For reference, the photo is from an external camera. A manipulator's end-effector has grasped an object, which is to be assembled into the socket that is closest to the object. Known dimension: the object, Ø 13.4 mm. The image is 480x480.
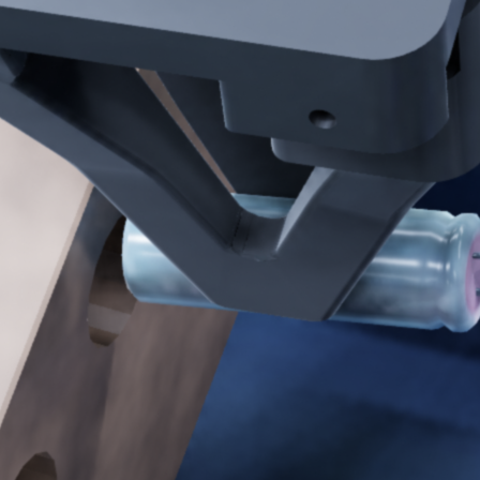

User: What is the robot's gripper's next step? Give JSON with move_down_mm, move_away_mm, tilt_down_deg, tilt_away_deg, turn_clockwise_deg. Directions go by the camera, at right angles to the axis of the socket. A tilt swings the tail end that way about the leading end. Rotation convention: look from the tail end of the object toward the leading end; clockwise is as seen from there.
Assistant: {"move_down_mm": 4.6, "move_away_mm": 6.7, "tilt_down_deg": 10, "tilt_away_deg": 1, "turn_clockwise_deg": 0}
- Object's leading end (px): [140, 243]
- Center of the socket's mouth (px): [118, 277]
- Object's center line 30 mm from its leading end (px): [387, 265]
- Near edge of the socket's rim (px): [94, 271]
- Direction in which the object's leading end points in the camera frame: [-0.95, -0.10, 0.30]
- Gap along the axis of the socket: 3.8 mm
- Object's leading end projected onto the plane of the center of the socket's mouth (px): [110, 235]
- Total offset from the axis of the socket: 8.1 mm
